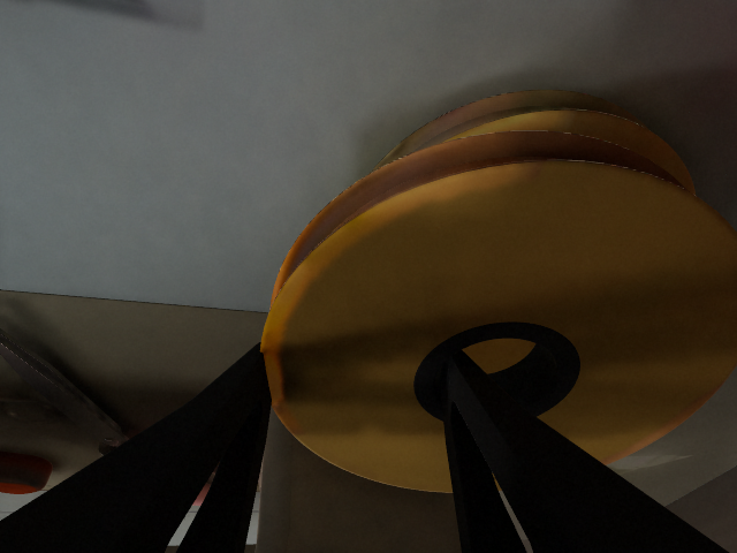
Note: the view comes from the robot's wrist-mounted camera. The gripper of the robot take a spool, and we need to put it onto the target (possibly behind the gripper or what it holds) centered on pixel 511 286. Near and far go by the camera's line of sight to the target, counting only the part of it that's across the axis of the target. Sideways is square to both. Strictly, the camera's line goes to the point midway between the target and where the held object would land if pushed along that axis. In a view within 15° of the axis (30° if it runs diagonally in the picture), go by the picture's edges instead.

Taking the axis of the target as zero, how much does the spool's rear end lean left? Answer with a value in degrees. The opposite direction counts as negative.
1

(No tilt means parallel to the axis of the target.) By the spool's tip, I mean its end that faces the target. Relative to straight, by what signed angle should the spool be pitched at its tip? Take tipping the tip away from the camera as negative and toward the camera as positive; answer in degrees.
+7°

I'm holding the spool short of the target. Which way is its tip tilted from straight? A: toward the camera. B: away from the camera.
B

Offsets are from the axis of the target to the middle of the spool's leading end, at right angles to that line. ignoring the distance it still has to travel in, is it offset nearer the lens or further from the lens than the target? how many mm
nearer the lens, 15 mm
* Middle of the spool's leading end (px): (482, 337)
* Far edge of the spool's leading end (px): (529, 442)
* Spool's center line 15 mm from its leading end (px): (494, 379)
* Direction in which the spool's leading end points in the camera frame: [-0.01, -0.61, 0.79]
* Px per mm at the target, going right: 3.0
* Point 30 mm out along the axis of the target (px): (543, 356)
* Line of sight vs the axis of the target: 49°
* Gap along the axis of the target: 27 mm
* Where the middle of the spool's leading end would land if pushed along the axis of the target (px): (460, 273)
